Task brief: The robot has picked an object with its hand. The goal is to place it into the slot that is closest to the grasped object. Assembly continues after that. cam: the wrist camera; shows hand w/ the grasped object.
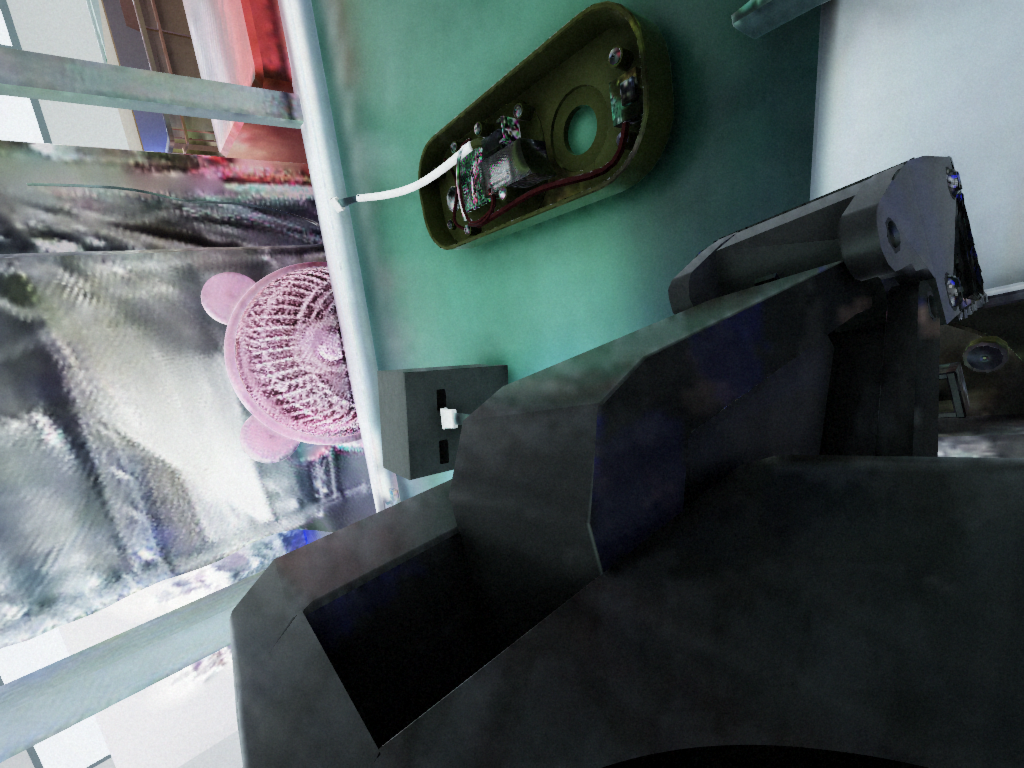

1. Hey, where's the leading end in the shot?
[443, 418]

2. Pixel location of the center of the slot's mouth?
[441, 401]

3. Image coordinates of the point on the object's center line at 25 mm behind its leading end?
[464, 415]

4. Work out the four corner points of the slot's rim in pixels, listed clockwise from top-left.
[436, 389], [445, 388], [446, 412], [437, 414]

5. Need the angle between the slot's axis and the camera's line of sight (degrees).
31

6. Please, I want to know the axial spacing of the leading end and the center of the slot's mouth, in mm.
7

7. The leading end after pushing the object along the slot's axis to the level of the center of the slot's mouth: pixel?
[437, 417]

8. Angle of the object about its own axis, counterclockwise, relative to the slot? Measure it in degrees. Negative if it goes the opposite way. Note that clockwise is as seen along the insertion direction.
1

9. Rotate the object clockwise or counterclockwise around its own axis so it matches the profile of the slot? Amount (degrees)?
1° clockwise

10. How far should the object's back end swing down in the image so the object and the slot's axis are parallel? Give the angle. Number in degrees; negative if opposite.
10

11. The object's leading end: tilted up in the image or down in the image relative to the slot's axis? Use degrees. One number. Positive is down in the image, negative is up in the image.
10

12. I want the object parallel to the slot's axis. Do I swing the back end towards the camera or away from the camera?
away

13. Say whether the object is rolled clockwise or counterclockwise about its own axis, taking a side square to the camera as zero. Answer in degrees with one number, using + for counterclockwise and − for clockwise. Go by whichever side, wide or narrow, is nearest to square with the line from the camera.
2

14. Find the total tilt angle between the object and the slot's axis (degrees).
10
